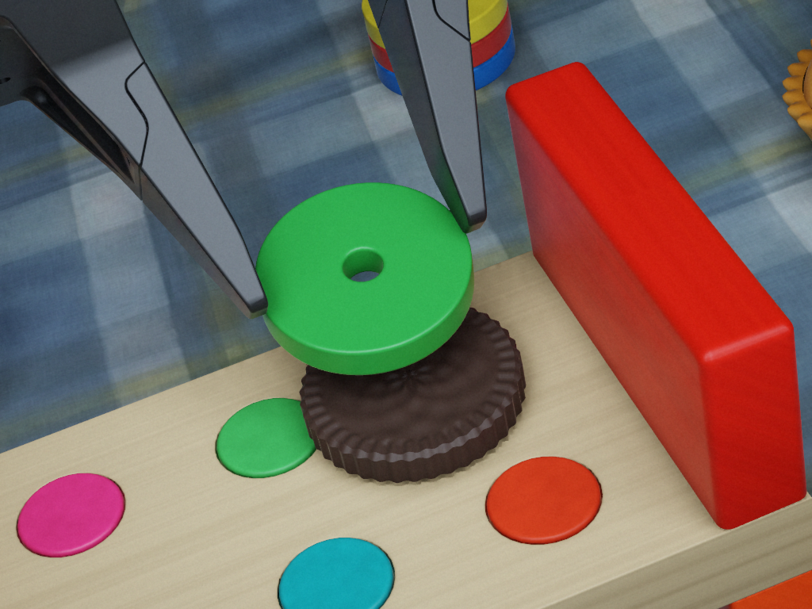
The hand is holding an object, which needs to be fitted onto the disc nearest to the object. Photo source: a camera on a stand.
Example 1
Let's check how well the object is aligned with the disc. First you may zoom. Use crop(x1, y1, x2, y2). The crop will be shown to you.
crop(110, 130, 530, 550)
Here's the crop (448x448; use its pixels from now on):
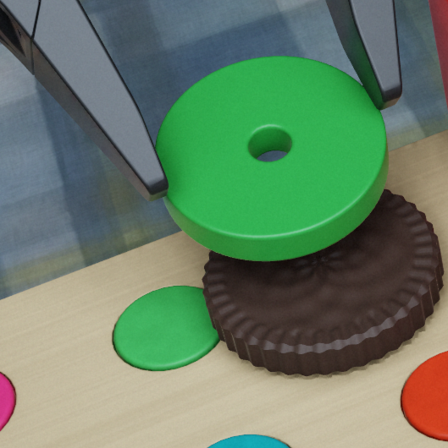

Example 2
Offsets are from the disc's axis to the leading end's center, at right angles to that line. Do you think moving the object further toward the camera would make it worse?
No

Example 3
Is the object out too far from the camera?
Yes

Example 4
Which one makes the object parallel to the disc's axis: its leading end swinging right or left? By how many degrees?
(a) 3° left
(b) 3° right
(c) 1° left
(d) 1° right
b

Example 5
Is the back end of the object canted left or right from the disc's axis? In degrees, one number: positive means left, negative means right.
-3

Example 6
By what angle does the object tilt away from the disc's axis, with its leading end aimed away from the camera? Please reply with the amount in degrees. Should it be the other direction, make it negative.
12

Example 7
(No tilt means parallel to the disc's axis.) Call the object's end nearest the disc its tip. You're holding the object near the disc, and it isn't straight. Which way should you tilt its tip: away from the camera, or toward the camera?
toward

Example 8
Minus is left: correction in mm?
4 mm

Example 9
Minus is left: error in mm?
-4 mm
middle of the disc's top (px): (318, 258)
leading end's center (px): (274, 168)
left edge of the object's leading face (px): (161, 194)
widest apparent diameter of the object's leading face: 230 px
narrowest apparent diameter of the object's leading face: 179 px
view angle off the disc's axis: 47°
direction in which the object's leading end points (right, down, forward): [0.10, 0.60, 0.79]
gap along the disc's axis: 16 mm
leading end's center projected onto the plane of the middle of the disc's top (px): (290, 230)
